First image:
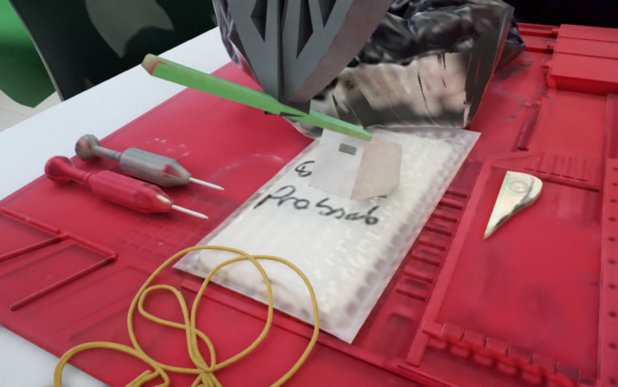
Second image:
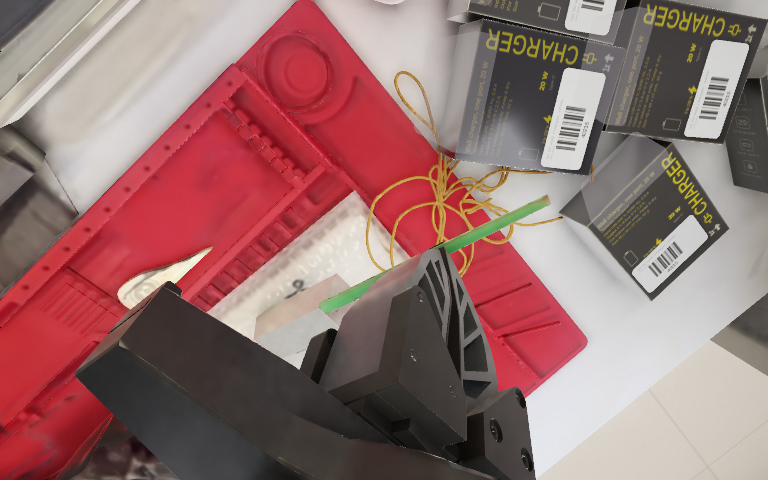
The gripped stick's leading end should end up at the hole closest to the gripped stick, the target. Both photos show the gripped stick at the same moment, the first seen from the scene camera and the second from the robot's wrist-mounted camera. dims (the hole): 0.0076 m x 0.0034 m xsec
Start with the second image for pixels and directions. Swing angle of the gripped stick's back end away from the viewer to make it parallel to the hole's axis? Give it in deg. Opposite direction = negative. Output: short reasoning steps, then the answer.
If it were straight, the gripped stick would be seen about 44° from end-on
It's seen about 43° from end-on
Its back end leans 44 - 43 = 1° toward the viewer, so its leading end points away from the viewer
Answer: 1

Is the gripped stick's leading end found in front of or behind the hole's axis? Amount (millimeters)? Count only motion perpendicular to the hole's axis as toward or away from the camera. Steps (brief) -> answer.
The second image: leading end at (321, 308), hole at (333, 306)
The first image: leading end at (365, 134), hole at (347, 149)
Let g be the gap along the axis, d the offset away from the second image's camera, and s the offset downward in the second image
s ≈ -1.5 mm
In the second image it looks -6.0 mm out along the axis: 0.72 g + 0.7 d = -6.0
In the first image it looks -6.8 mm across the axis (down is positive): 0.8 d - 0.6 s = -6.8
Solving: g = 1.0 mm, d = -9.6 mm
Answer: 9.6 mm in front

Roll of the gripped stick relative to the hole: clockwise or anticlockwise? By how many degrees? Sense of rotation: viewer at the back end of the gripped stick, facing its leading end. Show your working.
Across its leading end, its midline runs from (318, 303) to (324, 313)
Matched to the hole, that would run from (316, 304) to (325, 312)
So it's rolled about 21° clockwise
Answer: 21° clockwise

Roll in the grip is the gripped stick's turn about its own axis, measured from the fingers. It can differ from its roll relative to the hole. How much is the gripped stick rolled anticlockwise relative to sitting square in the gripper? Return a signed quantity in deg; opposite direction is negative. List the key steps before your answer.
Across its leading end, its midline runs from (318, 303) to (324, 313)
Square in the fingers, that would run from (316, 305) to (325, 312)
So it's rolled about 24° clockwise
Answer: -24
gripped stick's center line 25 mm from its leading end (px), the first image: (345, 128)
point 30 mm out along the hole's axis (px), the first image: (319, 145)
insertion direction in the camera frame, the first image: [0.41, -0.03, 0.91]
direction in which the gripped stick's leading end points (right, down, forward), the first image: [0.39, -0.02, 0.92]
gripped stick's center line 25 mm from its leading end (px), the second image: (354, 292)
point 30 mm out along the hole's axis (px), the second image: (373, 287)
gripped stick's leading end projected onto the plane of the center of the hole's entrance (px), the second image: (319, 309)
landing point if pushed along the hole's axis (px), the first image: (366, 134)

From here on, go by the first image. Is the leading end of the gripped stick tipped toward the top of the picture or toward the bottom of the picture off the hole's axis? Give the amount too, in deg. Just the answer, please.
1° down
